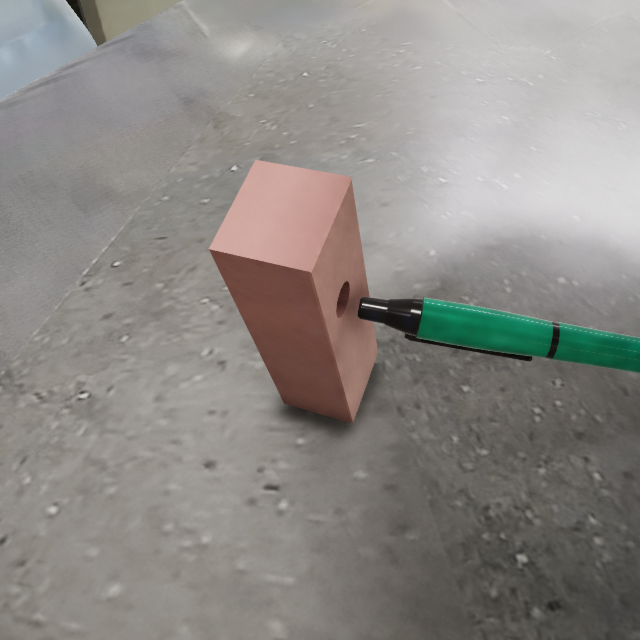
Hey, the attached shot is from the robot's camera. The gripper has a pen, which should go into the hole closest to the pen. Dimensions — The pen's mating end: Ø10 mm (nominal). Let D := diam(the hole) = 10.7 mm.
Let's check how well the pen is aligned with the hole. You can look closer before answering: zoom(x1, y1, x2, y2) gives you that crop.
zoom(320, 220, 500, 400)
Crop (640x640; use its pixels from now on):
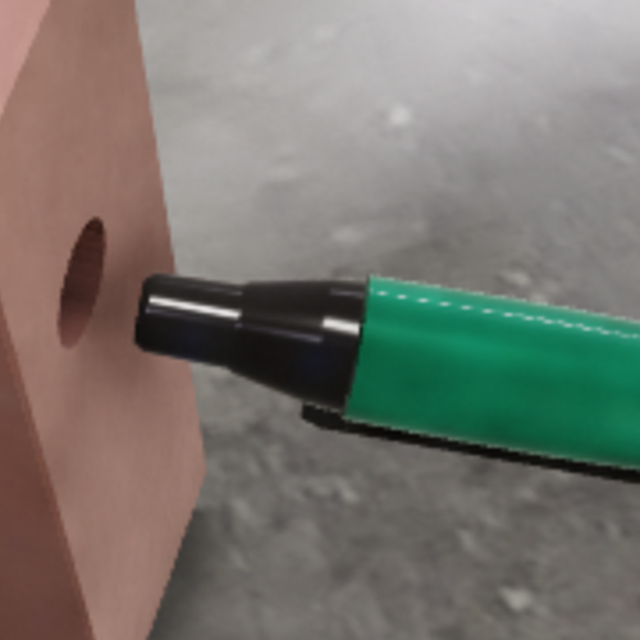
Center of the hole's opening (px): (82, 283)
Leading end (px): (137, 310)
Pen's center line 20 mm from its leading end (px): (386, 352)
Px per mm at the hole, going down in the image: 12.8
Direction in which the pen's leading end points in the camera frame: [-0.98, -0.17, 0.09]
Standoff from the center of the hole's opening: 3.4 mm
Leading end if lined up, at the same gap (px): (123, 293)
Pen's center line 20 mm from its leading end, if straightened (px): (380, 367)

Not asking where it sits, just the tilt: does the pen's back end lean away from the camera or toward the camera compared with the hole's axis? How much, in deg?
Away, 12°

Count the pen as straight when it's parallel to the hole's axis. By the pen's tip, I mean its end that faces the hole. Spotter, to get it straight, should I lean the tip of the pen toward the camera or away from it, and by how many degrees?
Away from the camera, 12°

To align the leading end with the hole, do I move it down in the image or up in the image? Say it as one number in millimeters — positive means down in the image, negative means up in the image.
-1.0

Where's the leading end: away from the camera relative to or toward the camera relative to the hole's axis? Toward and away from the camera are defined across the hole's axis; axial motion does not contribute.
Away

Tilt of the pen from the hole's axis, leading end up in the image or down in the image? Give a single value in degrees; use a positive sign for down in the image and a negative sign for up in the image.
+4
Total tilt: 12°
